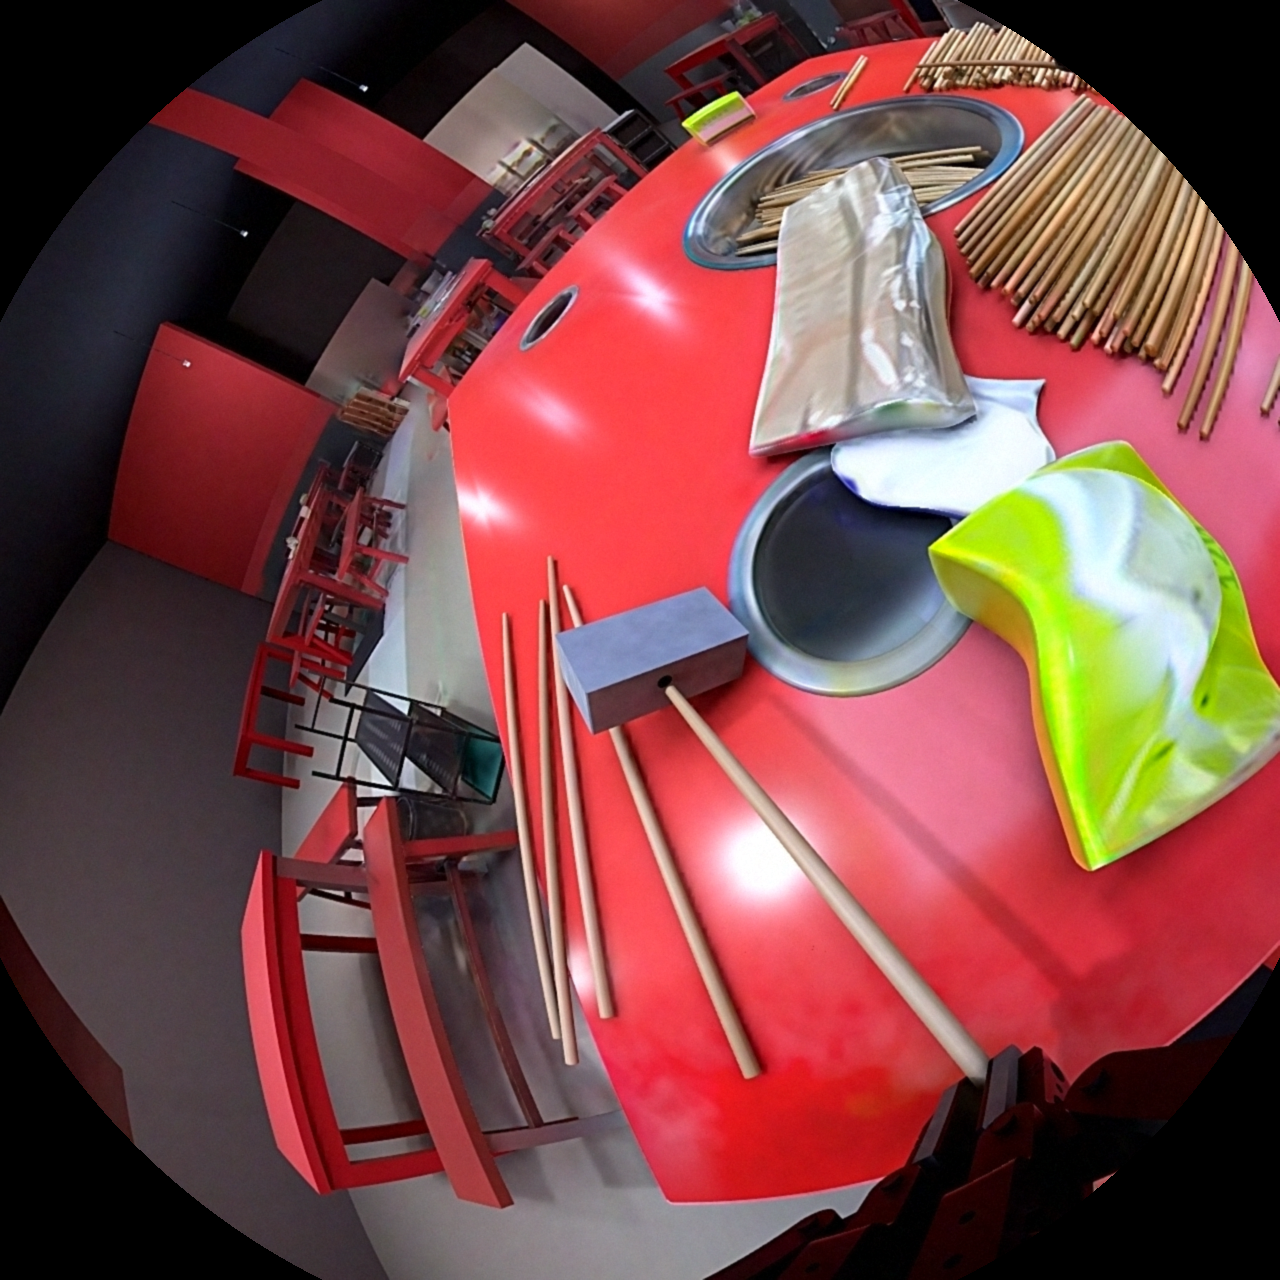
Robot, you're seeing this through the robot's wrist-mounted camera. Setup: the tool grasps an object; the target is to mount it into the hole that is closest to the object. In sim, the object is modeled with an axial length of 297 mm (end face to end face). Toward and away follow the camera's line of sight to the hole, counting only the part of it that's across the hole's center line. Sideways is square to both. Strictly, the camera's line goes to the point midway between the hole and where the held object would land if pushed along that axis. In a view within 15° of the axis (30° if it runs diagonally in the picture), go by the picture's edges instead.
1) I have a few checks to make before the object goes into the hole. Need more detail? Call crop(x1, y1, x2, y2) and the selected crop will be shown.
crop(620, 660, 720, 760)
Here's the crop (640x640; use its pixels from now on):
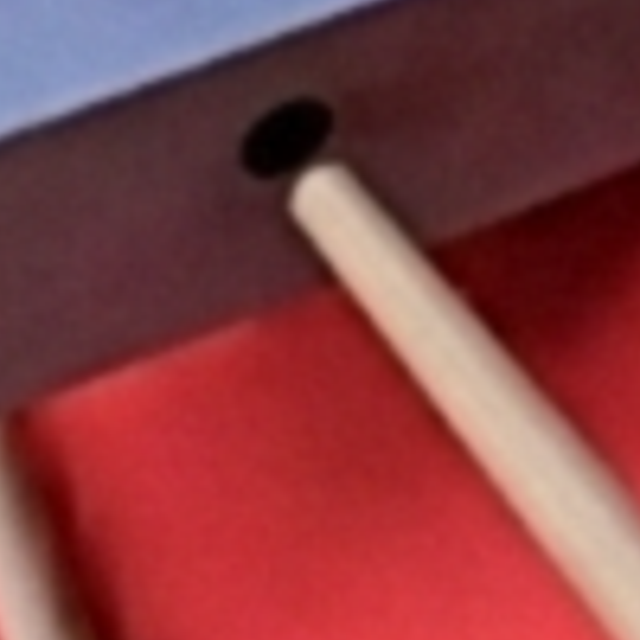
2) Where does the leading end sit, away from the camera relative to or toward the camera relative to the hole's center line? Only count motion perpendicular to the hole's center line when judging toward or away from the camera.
toward
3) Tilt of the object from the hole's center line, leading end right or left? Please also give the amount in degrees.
3° left
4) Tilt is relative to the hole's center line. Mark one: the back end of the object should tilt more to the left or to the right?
left
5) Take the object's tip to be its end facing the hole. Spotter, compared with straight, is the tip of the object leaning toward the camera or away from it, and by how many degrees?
Away from the camera, 5°
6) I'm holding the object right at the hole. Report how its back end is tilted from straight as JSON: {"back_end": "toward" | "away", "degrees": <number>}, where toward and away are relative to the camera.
{"back_end": "toward", "degrees": 5}
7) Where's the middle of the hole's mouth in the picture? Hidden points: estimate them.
(286,138)
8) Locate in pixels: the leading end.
(317,187)
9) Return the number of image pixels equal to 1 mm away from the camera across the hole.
9.7
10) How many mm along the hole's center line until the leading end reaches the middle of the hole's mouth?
5.8 mm
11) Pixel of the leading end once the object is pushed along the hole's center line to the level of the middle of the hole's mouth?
(272,124)
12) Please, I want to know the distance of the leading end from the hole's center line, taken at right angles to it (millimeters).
2.0
